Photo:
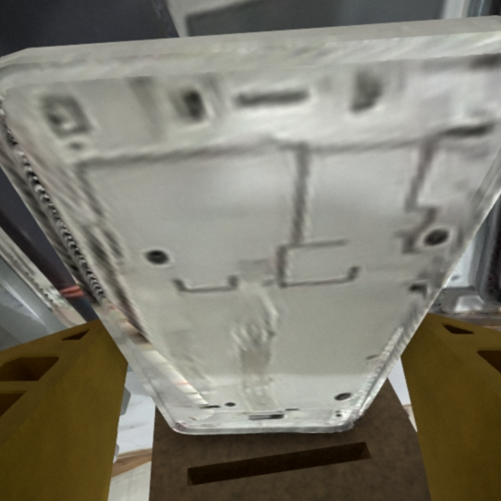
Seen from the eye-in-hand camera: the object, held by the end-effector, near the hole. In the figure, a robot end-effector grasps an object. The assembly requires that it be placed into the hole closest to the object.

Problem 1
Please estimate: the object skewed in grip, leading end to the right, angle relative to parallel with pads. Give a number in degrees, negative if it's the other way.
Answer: 0
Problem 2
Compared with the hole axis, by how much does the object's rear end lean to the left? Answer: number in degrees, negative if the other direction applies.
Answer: -1
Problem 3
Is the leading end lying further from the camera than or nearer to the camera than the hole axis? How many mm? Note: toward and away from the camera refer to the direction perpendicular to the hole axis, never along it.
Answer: 10 mm further
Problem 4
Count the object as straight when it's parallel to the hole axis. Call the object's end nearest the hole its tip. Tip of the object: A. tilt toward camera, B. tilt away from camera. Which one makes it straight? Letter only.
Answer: A
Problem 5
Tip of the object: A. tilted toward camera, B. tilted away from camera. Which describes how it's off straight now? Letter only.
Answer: B
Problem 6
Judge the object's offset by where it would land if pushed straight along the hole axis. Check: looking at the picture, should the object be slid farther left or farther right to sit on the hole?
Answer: Farther right
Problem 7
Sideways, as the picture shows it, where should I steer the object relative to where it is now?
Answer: Further right
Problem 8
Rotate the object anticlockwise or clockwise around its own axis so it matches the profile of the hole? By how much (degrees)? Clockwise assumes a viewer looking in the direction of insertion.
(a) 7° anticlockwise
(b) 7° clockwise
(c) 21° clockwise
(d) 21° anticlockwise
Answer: a
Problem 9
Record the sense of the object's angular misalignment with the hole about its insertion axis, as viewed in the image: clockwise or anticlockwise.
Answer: clockwise
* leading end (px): (263, 426)
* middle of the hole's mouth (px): (278, 463)
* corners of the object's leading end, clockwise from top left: (186, 421), (341, 419), (343, 432), (184, 434)
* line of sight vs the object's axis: 16°
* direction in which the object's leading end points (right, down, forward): [0.06, 0.65, 0.76]
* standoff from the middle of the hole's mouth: 9 mm
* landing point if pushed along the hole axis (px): (263, 438)
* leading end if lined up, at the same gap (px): (279, 452)
